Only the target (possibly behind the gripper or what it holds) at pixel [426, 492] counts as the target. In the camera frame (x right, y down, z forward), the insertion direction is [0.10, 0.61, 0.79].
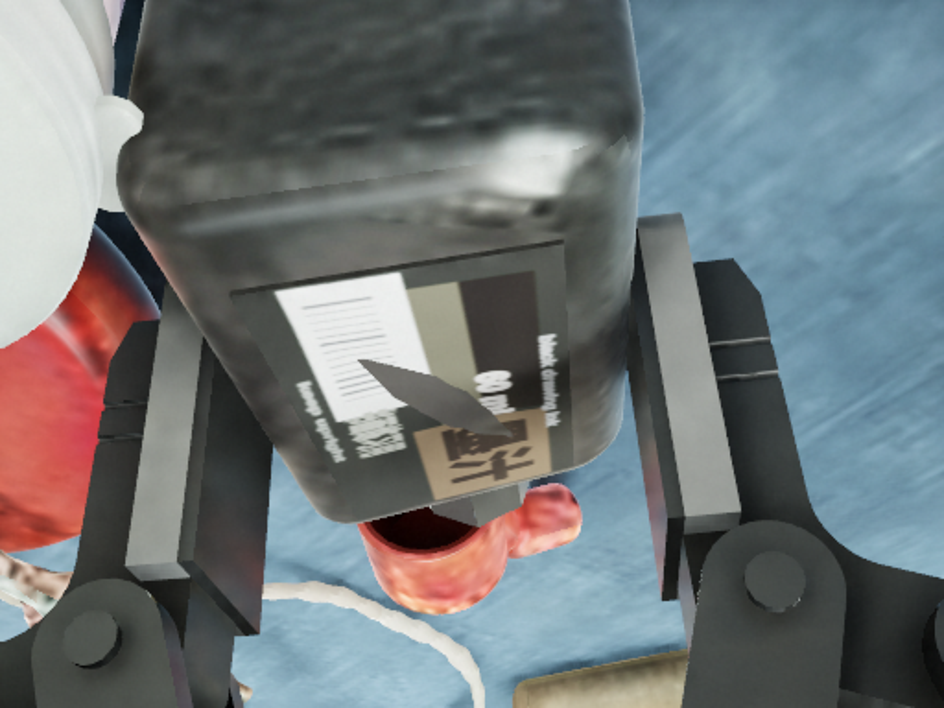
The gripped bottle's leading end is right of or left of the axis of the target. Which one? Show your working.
Leading end at (475, 469), target at (426, 492)
Gap along the axis ≈ 5.0 mm
Pushed straight in, it lands at (478, 484)
Its miss has a component of 52.4 px right
Scale that way ≈ 5.95 px/mm
Offset = 52.4 / 5.95 = 8.8 mm
Answer: Right
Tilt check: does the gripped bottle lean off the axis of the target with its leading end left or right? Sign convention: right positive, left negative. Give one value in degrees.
2
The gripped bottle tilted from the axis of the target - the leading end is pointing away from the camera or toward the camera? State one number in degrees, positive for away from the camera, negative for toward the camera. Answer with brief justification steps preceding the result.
If it were straight, the gripped bottle would be seen about 32° from end-on
It's seen about 22° from end-on
Its back end leans 32 - 22 = 10° toward the camera, so its leading end points away from the camera
Answer: 10
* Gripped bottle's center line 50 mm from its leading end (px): (437, 321)
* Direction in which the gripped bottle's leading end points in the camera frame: [0.10, 0.46, 0.88]
